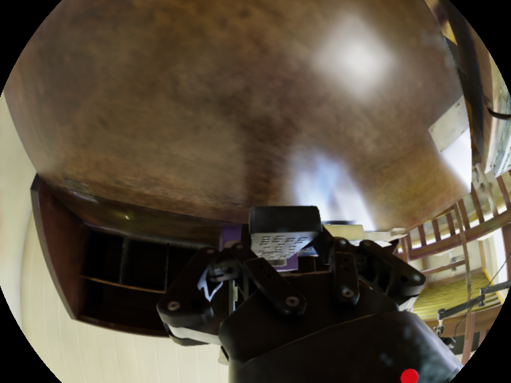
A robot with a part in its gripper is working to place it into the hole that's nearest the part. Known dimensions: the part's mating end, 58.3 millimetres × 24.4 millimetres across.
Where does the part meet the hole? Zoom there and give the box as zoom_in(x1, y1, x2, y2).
zoom_in(200, 140, 410, 350)
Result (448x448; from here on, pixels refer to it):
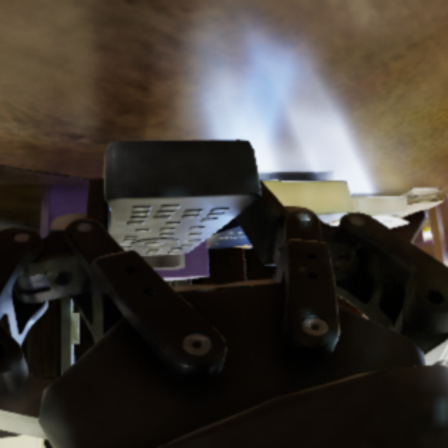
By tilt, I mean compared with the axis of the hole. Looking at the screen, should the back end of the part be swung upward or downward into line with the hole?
downward
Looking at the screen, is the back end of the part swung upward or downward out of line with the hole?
upward
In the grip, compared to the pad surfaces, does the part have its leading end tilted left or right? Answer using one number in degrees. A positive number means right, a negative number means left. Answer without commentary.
-1.1
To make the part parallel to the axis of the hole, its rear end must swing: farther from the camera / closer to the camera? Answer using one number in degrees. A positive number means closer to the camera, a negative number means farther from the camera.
-11.5
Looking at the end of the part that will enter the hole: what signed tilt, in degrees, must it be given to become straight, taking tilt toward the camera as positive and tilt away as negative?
11.5°
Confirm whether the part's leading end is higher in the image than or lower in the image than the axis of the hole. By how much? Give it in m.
higher, 0.0061 m
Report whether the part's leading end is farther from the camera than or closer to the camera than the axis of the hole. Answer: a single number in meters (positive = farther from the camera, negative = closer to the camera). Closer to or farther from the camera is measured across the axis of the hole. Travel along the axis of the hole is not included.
-0.0111
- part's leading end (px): (143,239)
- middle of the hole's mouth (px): (141,249)
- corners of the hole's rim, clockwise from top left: (101,229), (178,231), (180,267), (101,267)
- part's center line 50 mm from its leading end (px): (154,222)
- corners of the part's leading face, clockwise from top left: (102,224), (181,222), (184,254), (103,256)
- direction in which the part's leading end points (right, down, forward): [-0.06, 0.49, 0.87]
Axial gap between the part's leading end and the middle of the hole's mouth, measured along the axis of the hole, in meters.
Hard to tell from this far: about 0.0300 to 0.0620 m. A closer look would settle it.
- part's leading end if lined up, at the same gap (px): (161,242)
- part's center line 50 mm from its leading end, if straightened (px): (174,227)
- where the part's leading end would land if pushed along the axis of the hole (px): (126,246)
